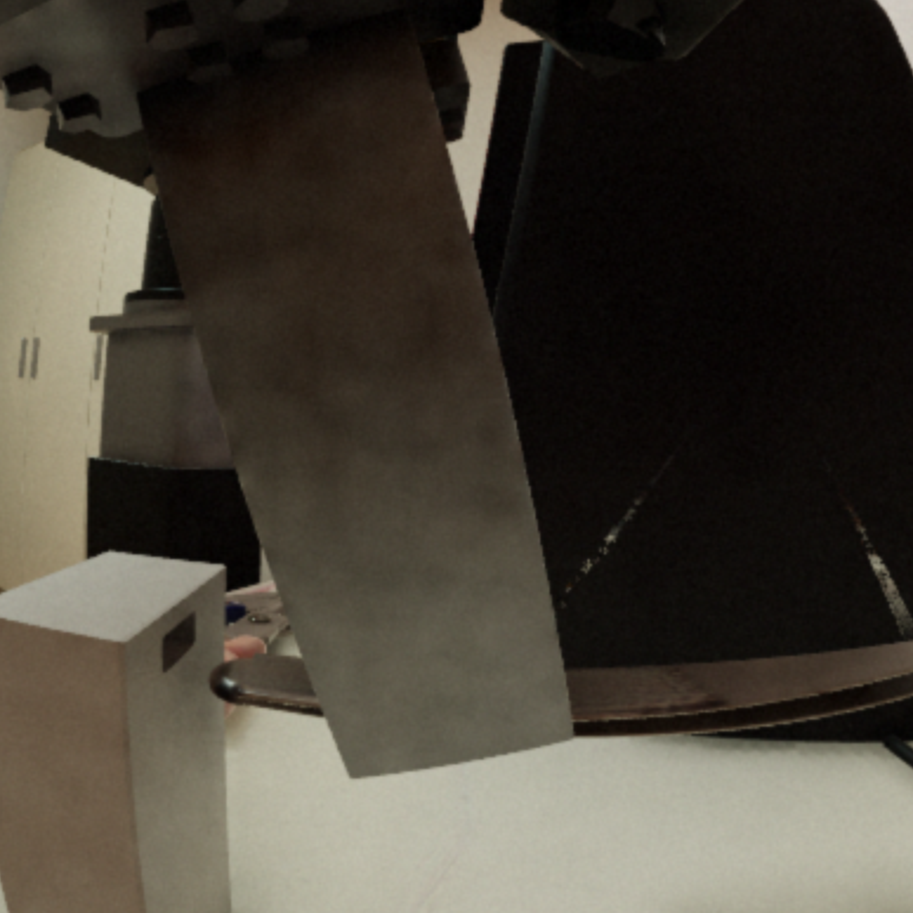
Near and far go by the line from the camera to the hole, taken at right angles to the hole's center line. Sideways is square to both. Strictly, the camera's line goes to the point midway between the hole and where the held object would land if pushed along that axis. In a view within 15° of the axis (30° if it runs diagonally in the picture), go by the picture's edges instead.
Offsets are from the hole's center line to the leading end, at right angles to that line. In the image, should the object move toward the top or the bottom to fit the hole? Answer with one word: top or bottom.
top

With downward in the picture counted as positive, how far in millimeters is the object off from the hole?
+3.4 mm

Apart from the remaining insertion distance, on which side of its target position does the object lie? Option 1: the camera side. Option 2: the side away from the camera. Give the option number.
2

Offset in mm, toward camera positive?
-5.8 mm

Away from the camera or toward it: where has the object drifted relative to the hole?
Away from it
